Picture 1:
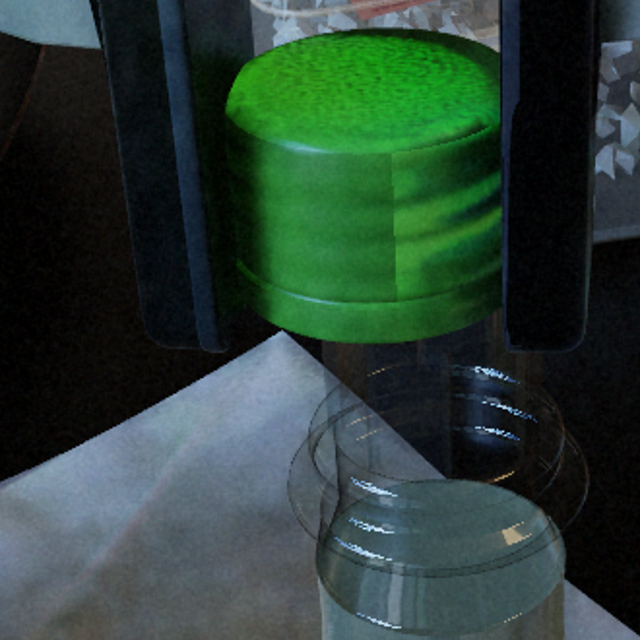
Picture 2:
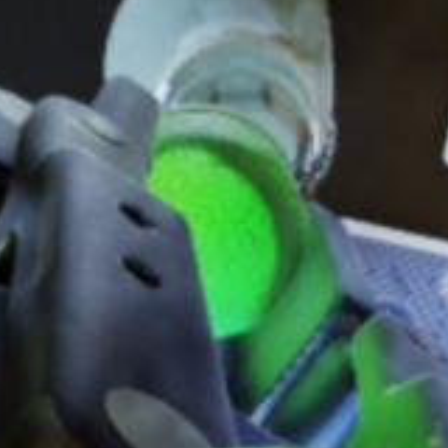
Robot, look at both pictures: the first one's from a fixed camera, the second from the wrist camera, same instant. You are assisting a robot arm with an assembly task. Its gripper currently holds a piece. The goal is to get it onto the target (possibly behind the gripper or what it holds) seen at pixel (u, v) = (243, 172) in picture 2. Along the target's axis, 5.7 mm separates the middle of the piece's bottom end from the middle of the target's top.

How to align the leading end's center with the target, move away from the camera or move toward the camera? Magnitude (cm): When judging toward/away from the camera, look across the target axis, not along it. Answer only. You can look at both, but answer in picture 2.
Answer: 0.2 cm toward
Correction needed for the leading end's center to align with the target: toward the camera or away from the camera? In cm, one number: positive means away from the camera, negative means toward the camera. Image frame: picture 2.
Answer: -0.2
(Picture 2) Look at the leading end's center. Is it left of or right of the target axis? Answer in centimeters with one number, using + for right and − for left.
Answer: -0.6
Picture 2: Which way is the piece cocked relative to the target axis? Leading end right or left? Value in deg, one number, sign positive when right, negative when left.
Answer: -1
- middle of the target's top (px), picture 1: [430, 295]
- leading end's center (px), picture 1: [380, 269]
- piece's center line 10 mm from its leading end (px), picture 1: [375, 165]
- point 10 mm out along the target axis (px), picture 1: [427, 197]
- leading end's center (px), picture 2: [197, 200]
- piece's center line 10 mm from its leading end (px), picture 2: [198, 224]
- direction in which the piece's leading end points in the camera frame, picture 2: [-0.13, -0.17, 0.98]
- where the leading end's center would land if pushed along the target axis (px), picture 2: [197, 188]
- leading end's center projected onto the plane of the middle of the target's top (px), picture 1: [383, 324]
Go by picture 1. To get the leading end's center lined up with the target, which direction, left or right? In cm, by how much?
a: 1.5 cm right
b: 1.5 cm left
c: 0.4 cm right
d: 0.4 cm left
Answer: c
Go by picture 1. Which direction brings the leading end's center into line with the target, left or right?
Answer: right
